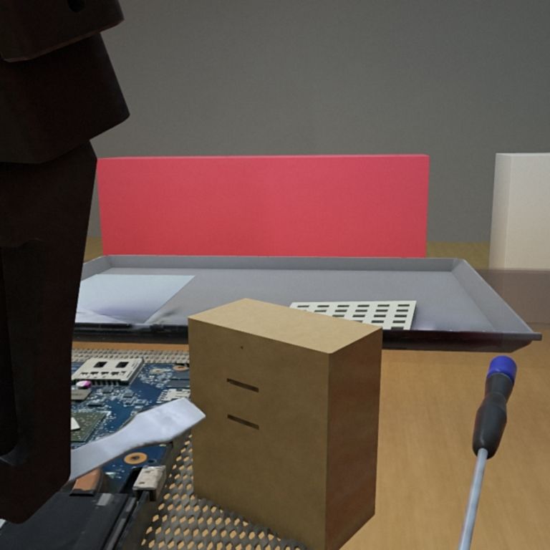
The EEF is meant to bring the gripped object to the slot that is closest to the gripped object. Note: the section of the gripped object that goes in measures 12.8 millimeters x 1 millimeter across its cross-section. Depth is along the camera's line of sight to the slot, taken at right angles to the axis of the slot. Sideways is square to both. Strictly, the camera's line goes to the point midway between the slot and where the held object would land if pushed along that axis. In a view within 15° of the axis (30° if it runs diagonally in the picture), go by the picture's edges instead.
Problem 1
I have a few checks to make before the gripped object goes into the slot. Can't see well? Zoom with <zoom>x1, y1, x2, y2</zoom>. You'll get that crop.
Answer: <zoom>20, 270, 300, 550</zoom>
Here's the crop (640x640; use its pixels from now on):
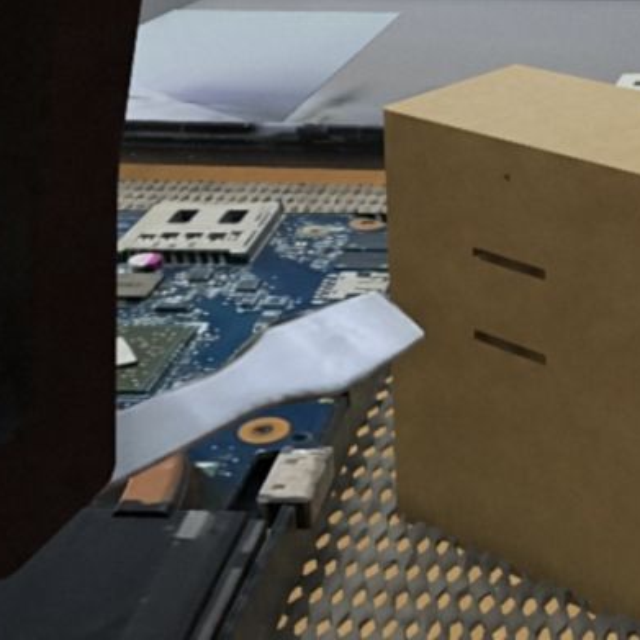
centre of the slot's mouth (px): (508, 263)
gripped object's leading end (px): (404, 311)
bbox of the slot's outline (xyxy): [472, 246, 545, 281]
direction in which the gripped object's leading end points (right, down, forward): [0.61, -0.17, 0.78]
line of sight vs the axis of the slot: 46°
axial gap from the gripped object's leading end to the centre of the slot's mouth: 19.8 mm
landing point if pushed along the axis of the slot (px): (505, 263)
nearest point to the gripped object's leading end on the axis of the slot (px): (407, 312)

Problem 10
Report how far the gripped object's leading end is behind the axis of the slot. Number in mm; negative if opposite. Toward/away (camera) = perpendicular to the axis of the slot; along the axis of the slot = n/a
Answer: 0.5

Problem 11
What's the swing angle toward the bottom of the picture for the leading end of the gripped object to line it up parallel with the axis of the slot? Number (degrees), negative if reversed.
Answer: 0

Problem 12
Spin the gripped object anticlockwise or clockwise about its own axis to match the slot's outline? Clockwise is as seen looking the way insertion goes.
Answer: anticlockwise

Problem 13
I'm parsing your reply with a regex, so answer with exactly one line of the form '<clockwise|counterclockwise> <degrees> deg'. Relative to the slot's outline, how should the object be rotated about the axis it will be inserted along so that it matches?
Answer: counterclockwise 18 deg
